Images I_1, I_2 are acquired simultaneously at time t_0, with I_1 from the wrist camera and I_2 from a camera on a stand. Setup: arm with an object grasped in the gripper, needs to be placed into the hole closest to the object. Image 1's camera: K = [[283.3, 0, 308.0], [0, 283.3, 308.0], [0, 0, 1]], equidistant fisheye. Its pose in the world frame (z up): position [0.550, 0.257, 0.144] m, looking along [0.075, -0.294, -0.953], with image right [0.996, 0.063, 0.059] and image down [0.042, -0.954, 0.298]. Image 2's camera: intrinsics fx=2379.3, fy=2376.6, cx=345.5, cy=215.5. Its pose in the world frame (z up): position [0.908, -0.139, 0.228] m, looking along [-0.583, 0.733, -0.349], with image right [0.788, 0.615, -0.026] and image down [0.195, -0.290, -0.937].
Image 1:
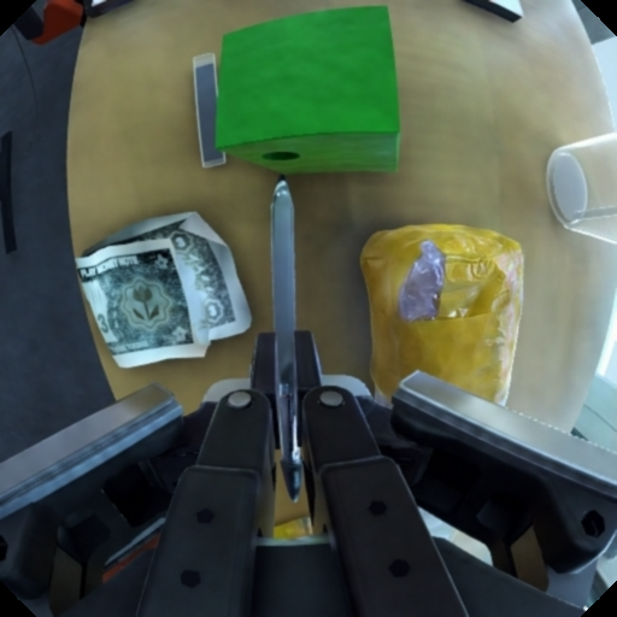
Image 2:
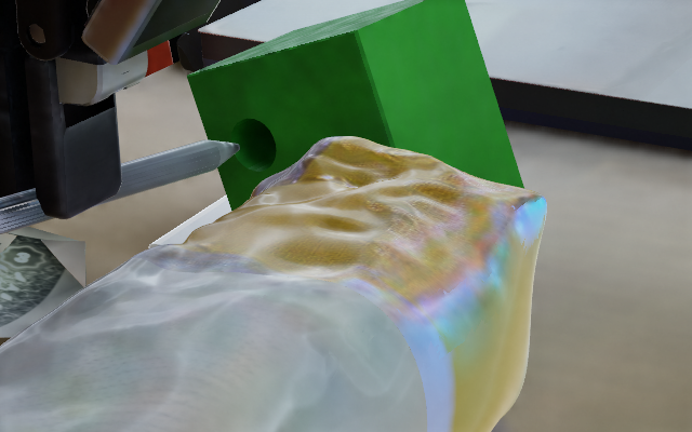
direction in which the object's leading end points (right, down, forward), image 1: [-0.02, -0.98, -0.19]
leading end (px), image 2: (236, 147)
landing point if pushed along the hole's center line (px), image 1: (281, 155)
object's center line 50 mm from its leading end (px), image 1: (285, 314)

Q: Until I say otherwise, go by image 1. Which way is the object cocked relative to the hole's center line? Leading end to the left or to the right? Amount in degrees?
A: 0°

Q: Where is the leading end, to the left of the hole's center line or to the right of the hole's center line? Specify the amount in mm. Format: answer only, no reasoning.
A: right, 0.3 mm

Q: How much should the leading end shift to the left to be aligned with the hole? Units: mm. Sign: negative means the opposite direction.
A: 0.3

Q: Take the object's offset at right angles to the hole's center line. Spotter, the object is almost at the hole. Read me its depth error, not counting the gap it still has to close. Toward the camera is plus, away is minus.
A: +1.6 mm

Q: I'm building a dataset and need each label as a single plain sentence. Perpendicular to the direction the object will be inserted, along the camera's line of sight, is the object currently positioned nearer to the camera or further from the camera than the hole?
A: It is positioned nearer to the camera.
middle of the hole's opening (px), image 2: (253, 144)
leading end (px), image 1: (281, 174)
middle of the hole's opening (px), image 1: (280, 156)

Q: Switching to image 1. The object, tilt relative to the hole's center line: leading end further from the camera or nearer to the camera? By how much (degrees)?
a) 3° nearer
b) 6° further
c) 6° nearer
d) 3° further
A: b

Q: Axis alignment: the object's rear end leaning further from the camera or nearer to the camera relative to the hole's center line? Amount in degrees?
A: nearer, 6°
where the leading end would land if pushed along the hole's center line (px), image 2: (254, 138)
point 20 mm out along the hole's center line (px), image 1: (281, 209)

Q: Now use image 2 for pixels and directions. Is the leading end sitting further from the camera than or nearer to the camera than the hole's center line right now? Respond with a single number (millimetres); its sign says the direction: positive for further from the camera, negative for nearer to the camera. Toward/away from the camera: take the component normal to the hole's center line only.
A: -1.1

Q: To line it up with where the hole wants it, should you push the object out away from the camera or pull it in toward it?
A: Push out

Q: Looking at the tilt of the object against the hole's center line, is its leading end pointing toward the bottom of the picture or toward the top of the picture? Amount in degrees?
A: down, 5°

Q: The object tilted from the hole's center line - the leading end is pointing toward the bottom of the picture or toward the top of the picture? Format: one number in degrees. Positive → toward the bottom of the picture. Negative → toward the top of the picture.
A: 5
